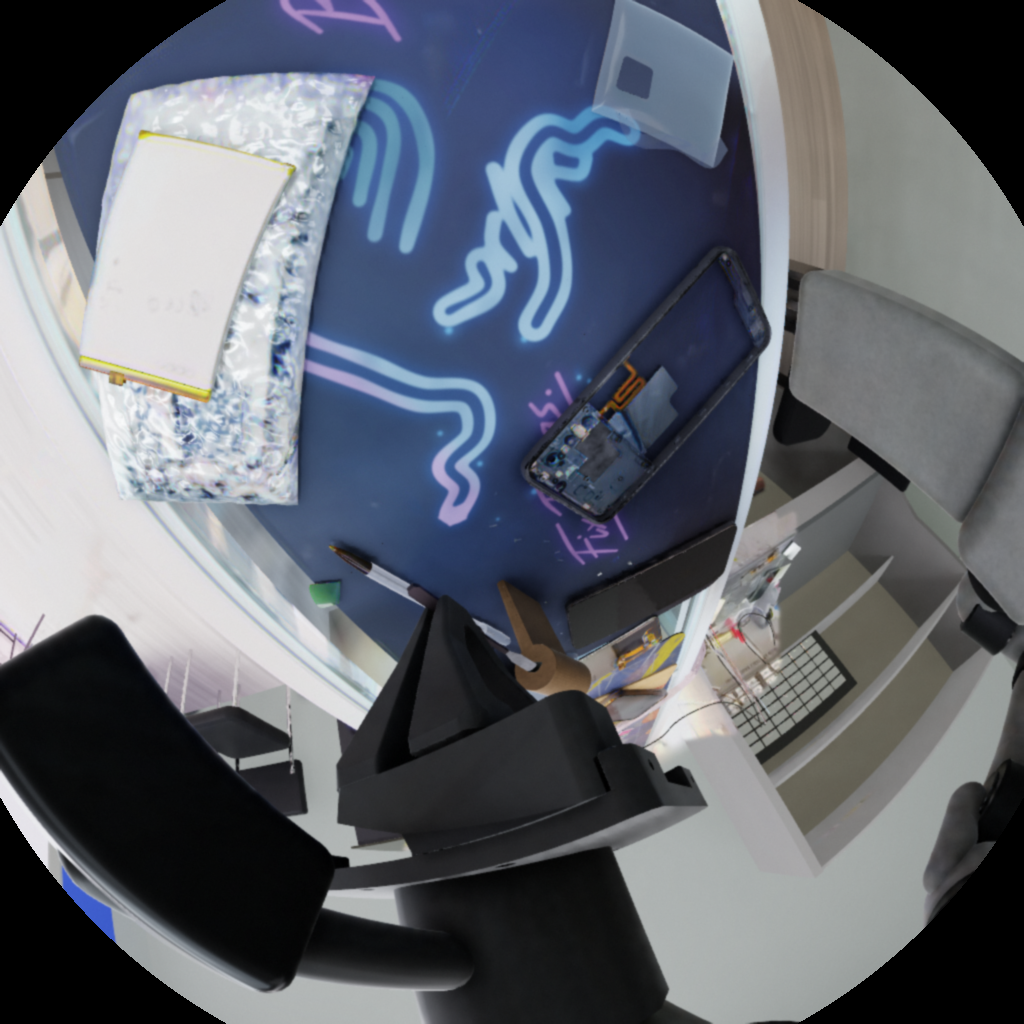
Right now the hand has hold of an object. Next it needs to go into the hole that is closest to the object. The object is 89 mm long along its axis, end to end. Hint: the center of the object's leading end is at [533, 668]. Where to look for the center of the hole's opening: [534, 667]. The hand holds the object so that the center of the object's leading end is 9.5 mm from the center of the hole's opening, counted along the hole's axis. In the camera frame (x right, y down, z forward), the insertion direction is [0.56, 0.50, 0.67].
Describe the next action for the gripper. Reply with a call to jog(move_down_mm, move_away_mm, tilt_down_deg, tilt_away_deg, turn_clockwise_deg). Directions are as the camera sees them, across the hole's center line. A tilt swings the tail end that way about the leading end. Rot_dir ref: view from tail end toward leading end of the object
jog(-0.9, 5.6, 6, -1, 0)
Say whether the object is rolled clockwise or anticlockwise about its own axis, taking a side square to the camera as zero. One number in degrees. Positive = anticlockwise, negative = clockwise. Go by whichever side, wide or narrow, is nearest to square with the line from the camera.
-25
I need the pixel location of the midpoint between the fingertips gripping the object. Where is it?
[446, 607]
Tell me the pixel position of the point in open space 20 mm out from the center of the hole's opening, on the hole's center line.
[514, 658]
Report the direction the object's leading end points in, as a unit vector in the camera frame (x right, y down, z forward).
[0.53, 0.59, 0.61]
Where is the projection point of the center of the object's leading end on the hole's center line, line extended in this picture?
[525, 663]
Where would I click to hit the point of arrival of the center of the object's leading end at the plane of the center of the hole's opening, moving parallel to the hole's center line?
[542, 671]
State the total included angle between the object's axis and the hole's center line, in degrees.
6°
